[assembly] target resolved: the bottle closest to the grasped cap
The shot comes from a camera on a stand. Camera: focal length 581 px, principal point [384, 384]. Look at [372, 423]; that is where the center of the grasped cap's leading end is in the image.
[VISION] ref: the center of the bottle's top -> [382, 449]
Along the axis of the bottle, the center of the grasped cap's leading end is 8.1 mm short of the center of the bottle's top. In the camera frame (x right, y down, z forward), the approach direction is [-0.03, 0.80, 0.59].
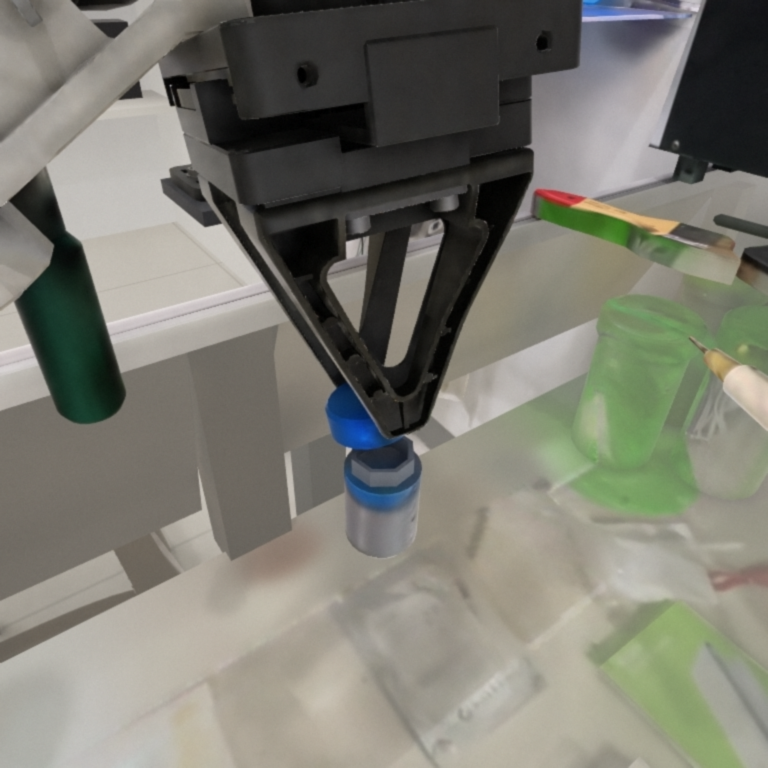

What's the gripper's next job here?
Swing the grasped cap's upper end 10 deg to the right and 5 deg toward the viewer, pivoting on its leading end. Shift the grasped cap 3.5 mm to the right and 3.2 mm toward the viewer. Then slide it straight on.
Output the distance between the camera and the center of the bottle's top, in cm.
18.3 cm
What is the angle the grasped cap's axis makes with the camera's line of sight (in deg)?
56
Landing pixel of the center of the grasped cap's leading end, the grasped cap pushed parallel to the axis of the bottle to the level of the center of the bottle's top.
[371, 442]
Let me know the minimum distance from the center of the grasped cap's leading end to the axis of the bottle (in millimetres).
4.7
